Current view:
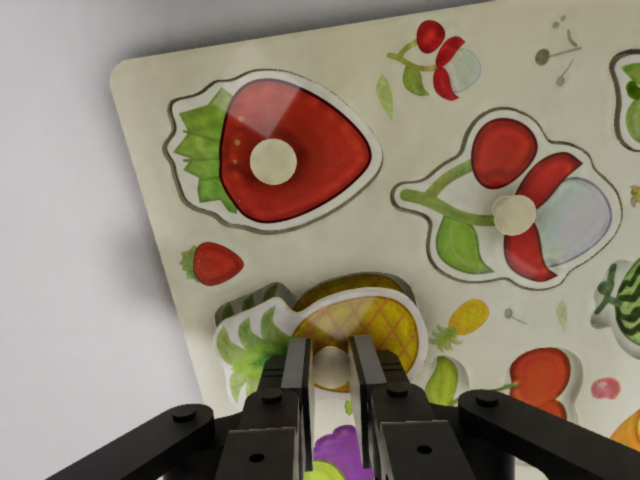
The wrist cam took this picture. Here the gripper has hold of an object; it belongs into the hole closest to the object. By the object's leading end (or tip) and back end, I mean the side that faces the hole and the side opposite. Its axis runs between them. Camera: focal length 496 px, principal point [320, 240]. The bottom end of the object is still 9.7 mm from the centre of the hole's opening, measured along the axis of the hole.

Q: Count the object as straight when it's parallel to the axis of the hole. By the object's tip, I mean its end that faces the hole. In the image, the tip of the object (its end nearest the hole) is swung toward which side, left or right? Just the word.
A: right

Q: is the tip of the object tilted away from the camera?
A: yes
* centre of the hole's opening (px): [319, 329]
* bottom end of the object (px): [322, 346]
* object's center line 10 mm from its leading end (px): [323, 358]
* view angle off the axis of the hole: 32°
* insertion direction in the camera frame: [-0.08, -0.36, 0.93]
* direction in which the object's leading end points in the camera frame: [-0.01, -0.17, 0.99]
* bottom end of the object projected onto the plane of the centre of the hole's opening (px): [319, 330]
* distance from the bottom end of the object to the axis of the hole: 0.2 mm
